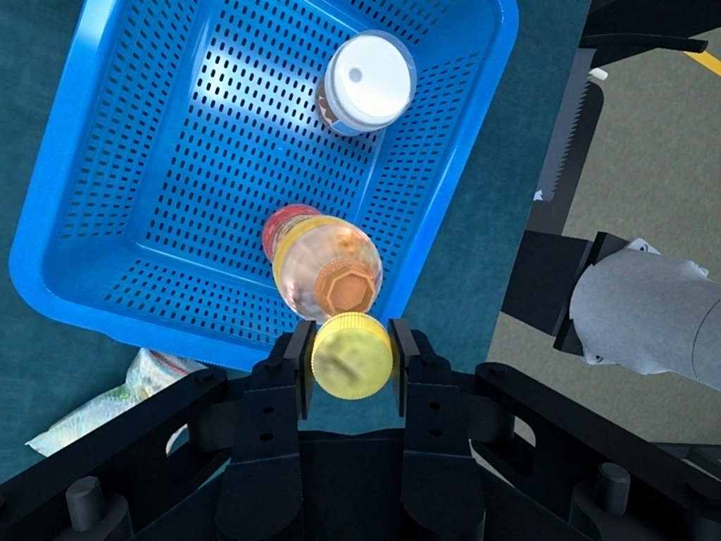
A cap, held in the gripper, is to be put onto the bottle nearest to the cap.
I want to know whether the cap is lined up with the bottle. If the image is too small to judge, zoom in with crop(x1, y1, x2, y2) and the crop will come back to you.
crop(250, 280, 420, 450)
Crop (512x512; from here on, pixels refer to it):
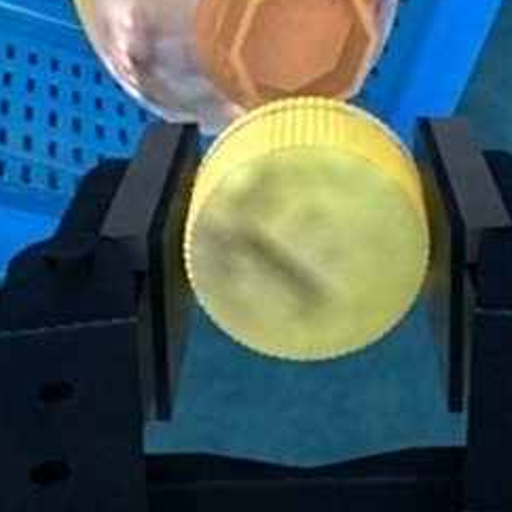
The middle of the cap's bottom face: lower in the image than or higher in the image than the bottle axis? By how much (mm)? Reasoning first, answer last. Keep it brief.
Leading end at (307, 205), bottle at (305, 46)
Gap along the axis ≈ 35.9 mm
Pushed straight on, it lands at (247, 115)
Its miss has a component of 63.0 px toward the bottom of the picture
Scale that way ≈ 5.89 px/mm
Offset = 63.0 / 5.89 = 10.7 mm
Answer: 10.7 mm lower
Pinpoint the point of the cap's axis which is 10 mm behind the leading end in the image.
(308, 240)
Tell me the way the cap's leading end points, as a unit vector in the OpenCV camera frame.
[-0.03, -0.23, 0.97]
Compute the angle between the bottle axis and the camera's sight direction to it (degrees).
23
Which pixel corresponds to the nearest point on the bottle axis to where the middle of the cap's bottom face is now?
(379, 121)
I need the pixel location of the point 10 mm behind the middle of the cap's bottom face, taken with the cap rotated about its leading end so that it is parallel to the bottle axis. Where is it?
(330, 238)
